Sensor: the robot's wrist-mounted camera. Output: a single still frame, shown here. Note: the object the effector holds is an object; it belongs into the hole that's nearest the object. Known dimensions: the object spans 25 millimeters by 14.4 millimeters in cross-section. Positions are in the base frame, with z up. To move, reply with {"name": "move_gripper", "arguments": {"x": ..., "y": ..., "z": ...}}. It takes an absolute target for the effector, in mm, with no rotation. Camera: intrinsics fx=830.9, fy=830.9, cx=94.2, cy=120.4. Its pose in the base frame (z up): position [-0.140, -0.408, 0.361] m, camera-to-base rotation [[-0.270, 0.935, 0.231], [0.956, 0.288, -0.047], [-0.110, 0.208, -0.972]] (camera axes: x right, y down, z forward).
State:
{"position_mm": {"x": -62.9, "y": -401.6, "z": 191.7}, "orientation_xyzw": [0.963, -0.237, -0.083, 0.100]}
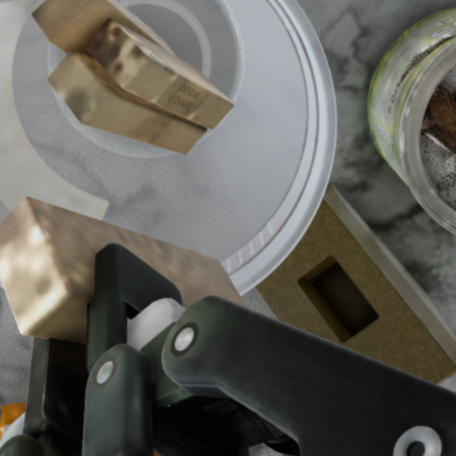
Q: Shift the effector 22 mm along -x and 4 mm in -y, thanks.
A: {"name": "move_gripper", "arguments": {"x": -84.9, "y": -405.6, "z": 191.7}}

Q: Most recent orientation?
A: [0.963, -0.237, -0.083, 0.100]
